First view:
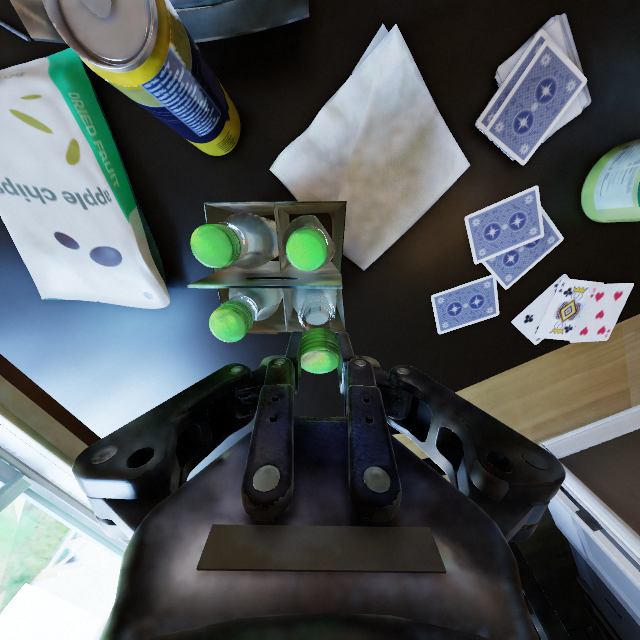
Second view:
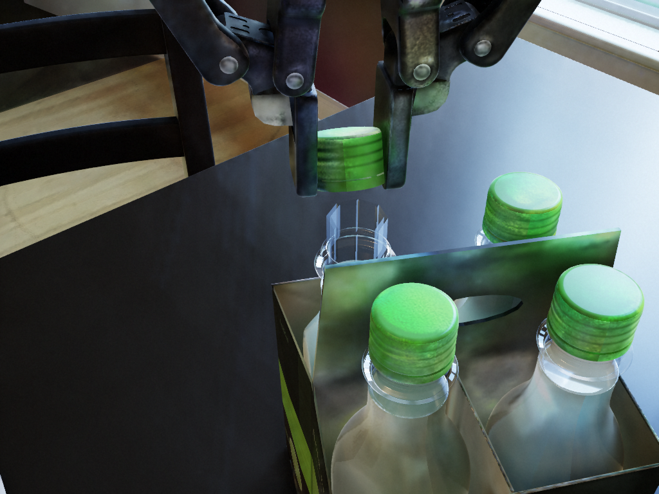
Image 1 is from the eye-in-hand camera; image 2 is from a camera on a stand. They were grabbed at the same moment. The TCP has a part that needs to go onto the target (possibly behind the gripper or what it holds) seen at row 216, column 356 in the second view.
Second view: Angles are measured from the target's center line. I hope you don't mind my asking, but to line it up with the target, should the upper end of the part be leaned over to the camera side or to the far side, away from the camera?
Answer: Camera side

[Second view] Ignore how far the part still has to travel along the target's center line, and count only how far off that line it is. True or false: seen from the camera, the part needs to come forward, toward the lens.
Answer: True

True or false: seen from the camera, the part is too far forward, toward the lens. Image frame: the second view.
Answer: False

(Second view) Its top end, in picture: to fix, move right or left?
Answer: right

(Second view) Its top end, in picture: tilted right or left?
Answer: left

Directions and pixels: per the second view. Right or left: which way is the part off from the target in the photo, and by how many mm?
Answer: Left, 3 mm
